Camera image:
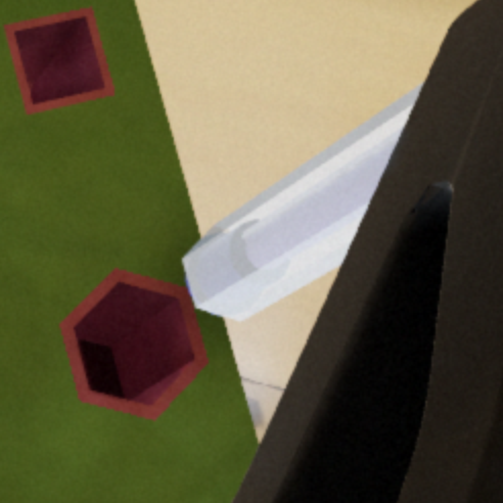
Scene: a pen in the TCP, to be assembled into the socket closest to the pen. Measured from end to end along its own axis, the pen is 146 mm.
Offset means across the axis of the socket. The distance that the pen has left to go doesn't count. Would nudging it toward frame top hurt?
Yes
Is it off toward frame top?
Yes
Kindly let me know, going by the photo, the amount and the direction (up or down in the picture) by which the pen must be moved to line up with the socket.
Down, 1.3 mm
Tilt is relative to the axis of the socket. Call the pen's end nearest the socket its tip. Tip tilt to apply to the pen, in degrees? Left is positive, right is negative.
-4°
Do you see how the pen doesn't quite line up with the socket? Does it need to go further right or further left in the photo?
It needs to go further left.
